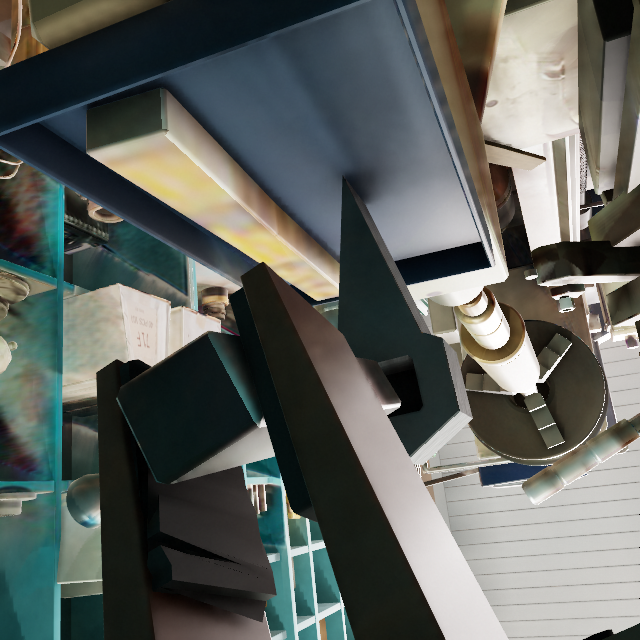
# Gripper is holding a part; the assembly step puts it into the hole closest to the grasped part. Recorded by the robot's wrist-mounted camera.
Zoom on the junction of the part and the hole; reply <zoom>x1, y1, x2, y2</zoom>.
<zoom>270, 330, 440, 500</zoom>
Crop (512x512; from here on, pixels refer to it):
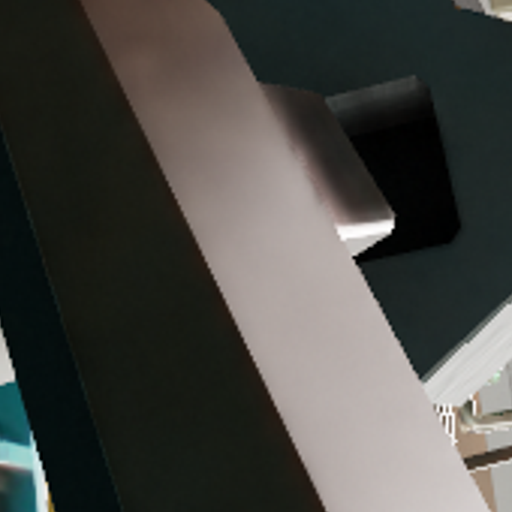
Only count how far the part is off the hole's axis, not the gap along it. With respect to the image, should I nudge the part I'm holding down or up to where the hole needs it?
up
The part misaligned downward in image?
Yes
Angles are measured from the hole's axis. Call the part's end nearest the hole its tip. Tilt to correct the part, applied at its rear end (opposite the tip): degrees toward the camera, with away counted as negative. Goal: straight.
-5.4°
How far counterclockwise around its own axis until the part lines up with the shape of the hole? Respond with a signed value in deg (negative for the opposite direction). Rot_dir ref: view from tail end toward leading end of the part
-18.3
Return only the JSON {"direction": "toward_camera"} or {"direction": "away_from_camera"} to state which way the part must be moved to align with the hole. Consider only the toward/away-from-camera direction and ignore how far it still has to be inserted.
{"direction": "toward_camera"}
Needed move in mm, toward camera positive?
3 mm
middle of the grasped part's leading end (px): [285, 202]
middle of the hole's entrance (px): [353, 177]
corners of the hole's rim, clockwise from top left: [249, 117], [426, 72], [464, 239], [281, 281]
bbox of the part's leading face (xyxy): [170, 84, 404, 320]
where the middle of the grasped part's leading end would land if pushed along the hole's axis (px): [308, 210]
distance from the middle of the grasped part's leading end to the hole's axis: 5 mm
